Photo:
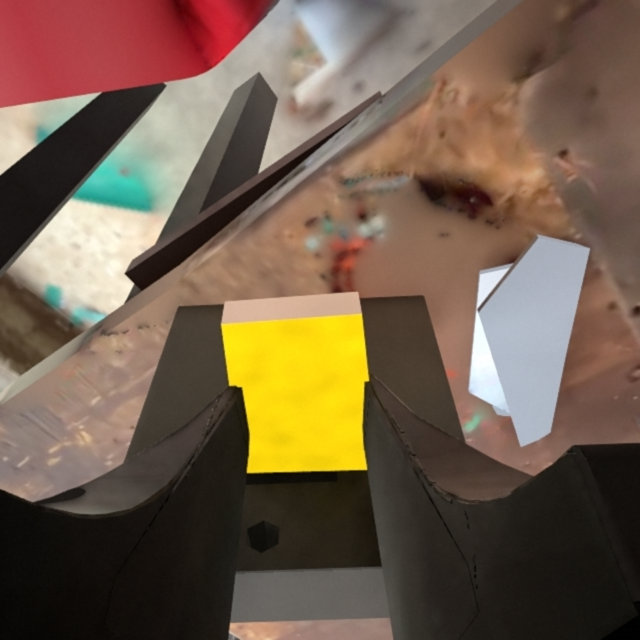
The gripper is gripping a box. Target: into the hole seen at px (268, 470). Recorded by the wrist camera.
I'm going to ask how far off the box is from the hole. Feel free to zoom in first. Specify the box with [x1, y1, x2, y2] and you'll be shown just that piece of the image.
[130, 220, 470, 560]
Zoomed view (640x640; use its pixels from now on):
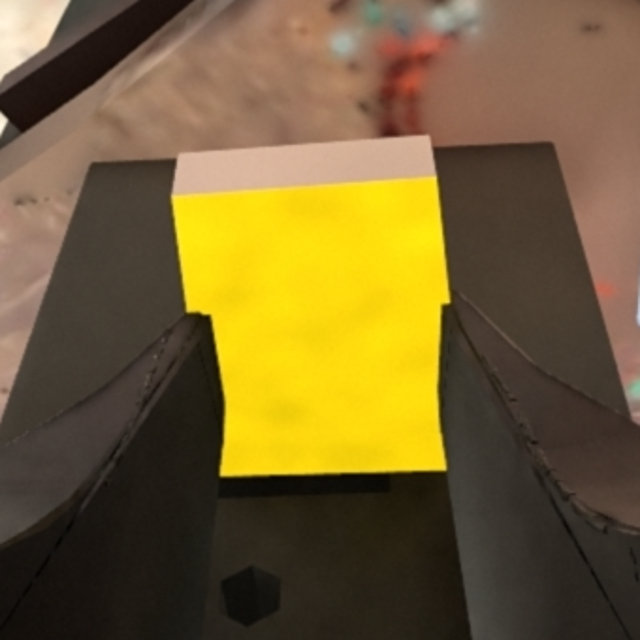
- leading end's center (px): [337, 449]
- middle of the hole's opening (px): [260, 471]
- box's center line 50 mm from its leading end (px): [337, 177]
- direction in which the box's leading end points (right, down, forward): [-0.01, 0.80, 0.59]
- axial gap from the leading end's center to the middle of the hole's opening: 2.3 mm
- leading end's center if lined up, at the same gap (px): [258, 461]
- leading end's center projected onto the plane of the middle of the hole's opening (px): [338, 459]
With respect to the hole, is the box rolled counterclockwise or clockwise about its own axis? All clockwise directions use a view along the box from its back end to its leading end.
counterclockwise
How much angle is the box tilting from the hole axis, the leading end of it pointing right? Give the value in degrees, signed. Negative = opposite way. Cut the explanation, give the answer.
-3
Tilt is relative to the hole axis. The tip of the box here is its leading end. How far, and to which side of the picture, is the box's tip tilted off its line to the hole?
3° to the left
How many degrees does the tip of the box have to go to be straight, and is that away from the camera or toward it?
2°, toward the camera
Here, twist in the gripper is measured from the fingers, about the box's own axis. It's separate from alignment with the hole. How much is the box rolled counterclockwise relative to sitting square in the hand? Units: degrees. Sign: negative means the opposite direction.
1
